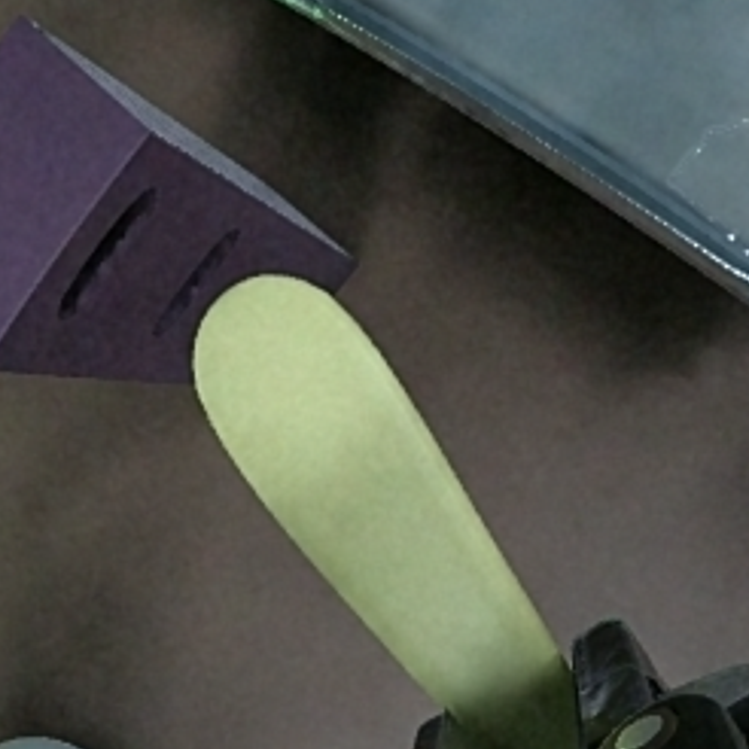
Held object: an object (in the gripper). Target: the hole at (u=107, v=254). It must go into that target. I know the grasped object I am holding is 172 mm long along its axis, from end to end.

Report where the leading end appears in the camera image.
(228, 291)
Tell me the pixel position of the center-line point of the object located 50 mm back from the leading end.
(454, 622)
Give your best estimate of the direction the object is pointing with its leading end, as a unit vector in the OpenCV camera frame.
[-0.57, -0.82, 0.05]
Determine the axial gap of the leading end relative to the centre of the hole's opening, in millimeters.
21.1 mm
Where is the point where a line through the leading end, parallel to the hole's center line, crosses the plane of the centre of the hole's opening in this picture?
(126, 194)
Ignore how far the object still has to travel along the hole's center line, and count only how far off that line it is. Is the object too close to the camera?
Yes.
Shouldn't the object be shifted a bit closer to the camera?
No
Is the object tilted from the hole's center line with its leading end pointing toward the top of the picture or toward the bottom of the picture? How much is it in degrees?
up, 14 degrees
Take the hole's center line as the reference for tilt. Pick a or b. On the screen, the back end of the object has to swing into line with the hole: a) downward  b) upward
b
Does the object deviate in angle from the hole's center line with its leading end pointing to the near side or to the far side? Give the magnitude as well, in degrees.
near side, 8 degrees
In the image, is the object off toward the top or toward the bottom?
Top
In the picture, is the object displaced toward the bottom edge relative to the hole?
No
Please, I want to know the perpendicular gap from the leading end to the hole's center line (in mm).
10.7 mm
